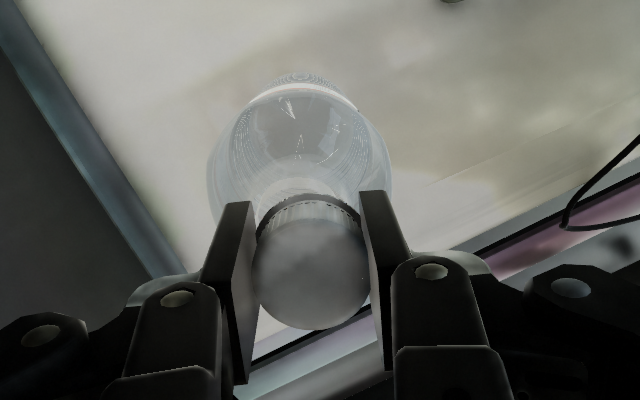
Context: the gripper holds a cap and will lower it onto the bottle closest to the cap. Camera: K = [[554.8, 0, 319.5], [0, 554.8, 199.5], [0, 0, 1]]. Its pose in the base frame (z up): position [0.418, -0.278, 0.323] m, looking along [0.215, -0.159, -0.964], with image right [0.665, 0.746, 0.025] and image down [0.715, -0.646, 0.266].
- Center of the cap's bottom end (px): [312, 248]
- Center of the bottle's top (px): [298, 230]
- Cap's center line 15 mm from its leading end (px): [312, 275]
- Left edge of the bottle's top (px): [252, 230]
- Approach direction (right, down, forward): [-0.02, -0.27, 0.96]
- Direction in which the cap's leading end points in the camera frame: [-0.01, -0.29, 0.96]
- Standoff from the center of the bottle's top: 7 mm
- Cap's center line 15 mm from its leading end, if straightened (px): [313, 273]
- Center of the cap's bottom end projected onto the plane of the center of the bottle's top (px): [311, 238]

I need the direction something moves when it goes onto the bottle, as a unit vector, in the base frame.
[0.00, 0.00, -1.00]

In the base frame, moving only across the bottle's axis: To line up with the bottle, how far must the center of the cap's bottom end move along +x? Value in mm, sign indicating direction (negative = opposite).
-4

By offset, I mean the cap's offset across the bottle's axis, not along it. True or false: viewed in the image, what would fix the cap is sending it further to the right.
False

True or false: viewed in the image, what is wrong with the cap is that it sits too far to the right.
True

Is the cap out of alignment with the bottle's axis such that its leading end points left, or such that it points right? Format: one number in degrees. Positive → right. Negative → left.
1

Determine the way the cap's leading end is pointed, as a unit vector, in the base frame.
[-0.01, 0.03, -1.00]

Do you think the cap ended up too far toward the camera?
No

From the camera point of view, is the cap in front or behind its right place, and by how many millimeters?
Behind, 2 mm
